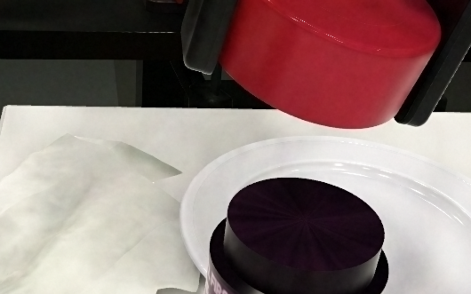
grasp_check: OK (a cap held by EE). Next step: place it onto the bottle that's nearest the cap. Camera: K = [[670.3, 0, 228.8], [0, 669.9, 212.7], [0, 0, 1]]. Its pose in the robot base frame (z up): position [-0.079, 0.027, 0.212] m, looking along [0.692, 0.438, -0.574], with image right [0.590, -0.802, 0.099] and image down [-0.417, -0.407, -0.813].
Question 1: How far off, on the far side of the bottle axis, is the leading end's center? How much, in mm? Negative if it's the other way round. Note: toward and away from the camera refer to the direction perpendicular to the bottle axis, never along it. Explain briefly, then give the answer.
Leading end at (306, 61), bottle at (305, 219)
Gap along the axis ≈ 41.2 mm
Pushed straight on, it lands at (281, 202)
Its miss has a component of 12.1 px away from the camera
Scale that way ≈ 2.07 px/mm
Offset = 12.1 / 2.07 = 5.8 mm
=> 5.8
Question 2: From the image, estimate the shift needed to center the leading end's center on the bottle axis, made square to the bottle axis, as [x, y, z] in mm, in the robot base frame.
[-2.1, -9.1, 0.0]
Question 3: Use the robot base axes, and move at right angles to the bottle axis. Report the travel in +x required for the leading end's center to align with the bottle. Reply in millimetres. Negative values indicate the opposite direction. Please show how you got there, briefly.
Move right ≈ 7.3 mm, along [0.44, -0.90, 0.00]
Move away from the camera ≈ -5.9 mm, along [0.90, 0.44, 0.00]
x: 7.3 × 0.44 + -5.9 × 0.9 = -2.1 mm
=> -2.1
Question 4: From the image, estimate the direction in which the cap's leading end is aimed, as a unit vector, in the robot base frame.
[0.00, 0.27, -0.96]
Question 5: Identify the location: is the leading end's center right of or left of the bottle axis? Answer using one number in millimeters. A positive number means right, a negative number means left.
-7.3
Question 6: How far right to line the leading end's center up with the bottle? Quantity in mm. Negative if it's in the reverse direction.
7.3
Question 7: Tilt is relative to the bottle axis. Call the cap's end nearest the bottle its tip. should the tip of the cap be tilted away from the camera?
no
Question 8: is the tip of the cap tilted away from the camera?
yes
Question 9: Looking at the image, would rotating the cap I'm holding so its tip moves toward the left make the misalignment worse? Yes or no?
Yes
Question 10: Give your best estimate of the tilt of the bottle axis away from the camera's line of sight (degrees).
55°
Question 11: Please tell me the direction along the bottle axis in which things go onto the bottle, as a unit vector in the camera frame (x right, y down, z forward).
[-0.10, 0.81, 0.57]
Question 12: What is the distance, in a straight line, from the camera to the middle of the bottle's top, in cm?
18.0 cm
